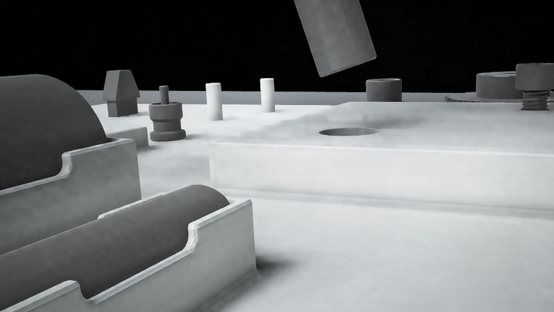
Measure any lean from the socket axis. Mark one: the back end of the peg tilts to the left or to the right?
left

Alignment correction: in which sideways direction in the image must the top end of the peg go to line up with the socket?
Right

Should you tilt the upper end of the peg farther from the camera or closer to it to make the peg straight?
closer
